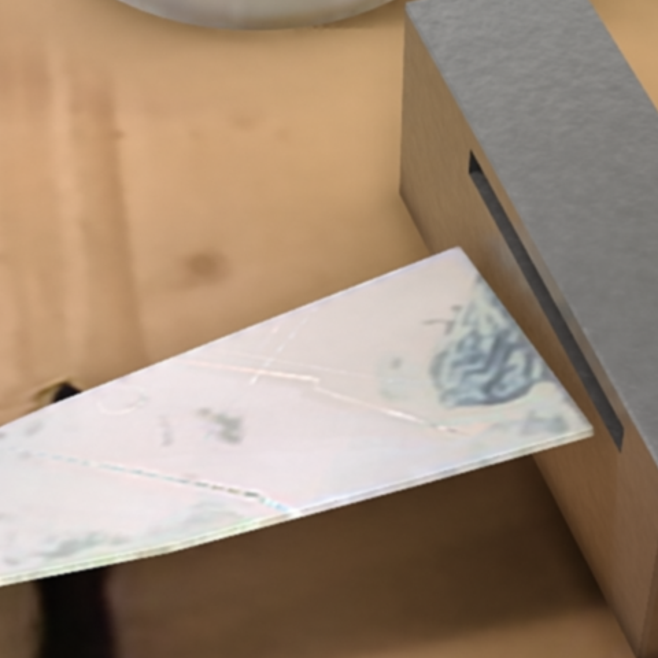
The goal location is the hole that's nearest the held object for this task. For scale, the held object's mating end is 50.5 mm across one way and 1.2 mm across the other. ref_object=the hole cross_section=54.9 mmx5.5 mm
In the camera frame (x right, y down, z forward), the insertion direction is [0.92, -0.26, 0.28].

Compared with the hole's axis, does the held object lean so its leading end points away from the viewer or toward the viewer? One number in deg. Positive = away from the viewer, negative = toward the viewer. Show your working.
Leading end at (524, 334)
50 mm back along its center line: (189, 443)
If it were straight, that would be at (187, 432)
The difference has a component of 1.8 px away from the viewer
At about 1.12 px/mm, that's 1.8 / 1.12 = 1.6 mm
Its tail end leans asin(1.6 / 50) = 2° that way, so its leading end points toward the viewer
Answer: -2

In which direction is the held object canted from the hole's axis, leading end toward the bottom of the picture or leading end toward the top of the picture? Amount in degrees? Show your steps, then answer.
Leading end at (524, 334)
50 mm back along its center line: (189, 443)
If it were straight, that would be at (187, 432)
The difference has a component of 11.5 px toward the bottom of the picture
At about 7.3 px/mm, that's 11.5 / 7.3 = 1.6 mm
Its tail end leans asin(1.6 / 50) = 2° that way, so its leading end points toward the top of the picture
Answer: up, 2°

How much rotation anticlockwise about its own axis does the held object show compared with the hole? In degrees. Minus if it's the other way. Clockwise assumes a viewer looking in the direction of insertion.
17

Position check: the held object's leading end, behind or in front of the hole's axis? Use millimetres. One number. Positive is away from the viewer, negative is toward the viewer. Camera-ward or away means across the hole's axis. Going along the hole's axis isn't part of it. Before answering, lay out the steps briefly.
Leading end at (524, 334), hole at (542, 294)
Gap along the axis ≈ 2.9 mm
Pushed straight in, it lands at (542, 329)
Its miss has a component of 9.4 px away from the viewer
Scale that way ≈ 2.1 px/mm
Offset = 9.4 / 2.1 = 4.5 mm
Answer: 4.5
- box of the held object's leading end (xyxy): [459, 245, 596, 434]
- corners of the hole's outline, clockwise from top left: (470, 148), (624, 429), (620, 453), (468, 173)
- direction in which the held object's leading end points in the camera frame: [0.92, -0.30, 0.25]
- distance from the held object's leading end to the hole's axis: 6.5 mm
